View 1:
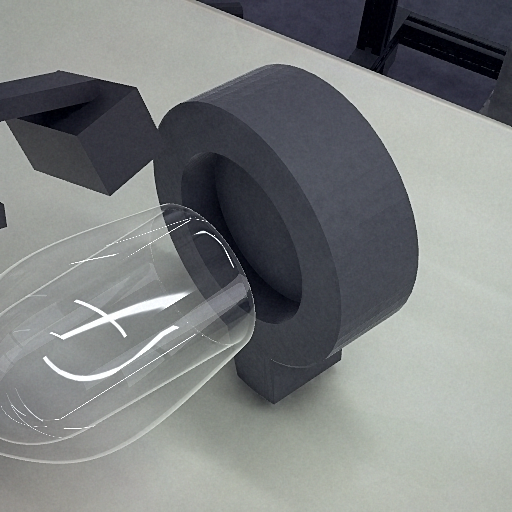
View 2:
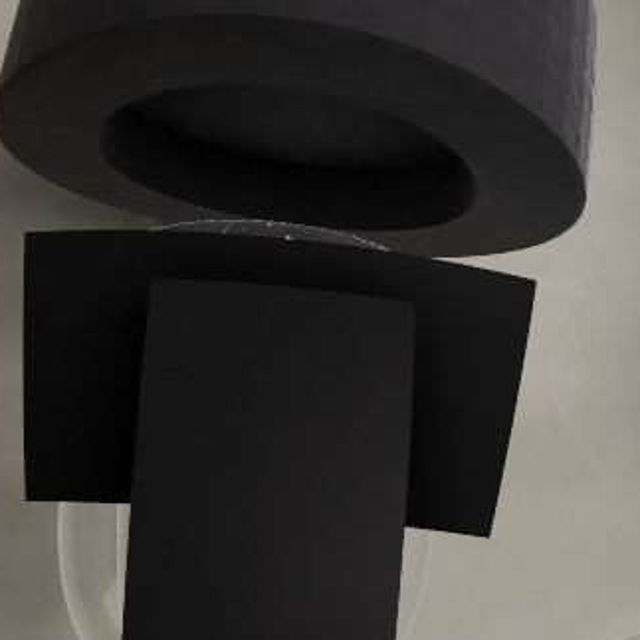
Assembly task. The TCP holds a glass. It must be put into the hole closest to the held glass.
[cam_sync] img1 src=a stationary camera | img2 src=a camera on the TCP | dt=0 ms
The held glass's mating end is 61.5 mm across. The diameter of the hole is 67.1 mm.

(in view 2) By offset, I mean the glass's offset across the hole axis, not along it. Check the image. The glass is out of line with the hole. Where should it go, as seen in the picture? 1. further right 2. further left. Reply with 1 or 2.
1
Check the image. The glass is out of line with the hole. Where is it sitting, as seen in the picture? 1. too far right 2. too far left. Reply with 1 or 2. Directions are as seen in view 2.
2
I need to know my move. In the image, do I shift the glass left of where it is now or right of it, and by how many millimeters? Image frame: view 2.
Right of it, 1 mm
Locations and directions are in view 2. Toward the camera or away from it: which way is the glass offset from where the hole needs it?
Away
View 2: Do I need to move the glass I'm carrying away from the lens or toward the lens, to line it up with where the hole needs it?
I need to move it toward the lens.
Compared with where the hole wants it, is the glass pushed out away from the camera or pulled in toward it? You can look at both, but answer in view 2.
Pushed out
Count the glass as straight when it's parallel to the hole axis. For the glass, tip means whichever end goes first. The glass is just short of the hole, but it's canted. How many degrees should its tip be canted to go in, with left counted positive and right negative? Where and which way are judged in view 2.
-5°
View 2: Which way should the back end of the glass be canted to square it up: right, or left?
It should be canted left.
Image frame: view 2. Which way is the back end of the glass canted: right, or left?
It's canted right.
